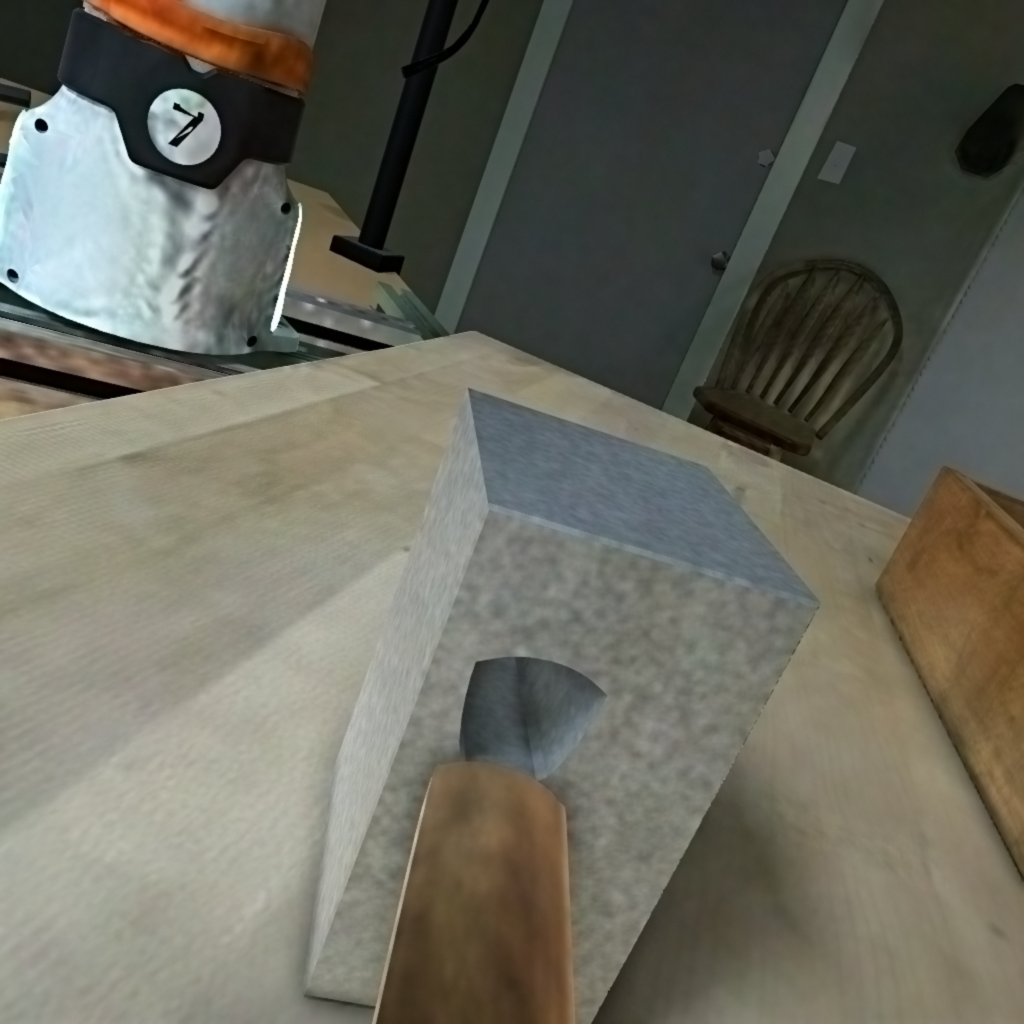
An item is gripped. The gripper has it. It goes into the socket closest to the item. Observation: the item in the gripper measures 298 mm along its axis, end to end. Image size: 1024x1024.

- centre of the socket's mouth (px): (525, 718)
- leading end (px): (483, 820)
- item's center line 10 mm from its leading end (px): (474, 903)
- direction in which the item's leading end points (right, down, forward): [0.05, -0.37, 0.93]
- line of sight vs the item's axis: 41 degrees
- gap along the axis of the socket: 11.8 mm
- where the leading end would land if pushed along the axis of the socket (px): (476, 740)

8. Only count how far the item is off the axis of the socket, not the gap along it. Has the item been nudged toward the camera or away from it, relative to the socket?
Away from it

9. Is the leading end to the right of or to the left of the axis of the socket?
left

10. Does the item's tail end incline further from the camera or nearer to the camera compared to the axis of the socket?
nearer

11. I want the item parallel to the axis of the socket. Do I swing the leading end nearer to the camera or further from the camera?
nearer
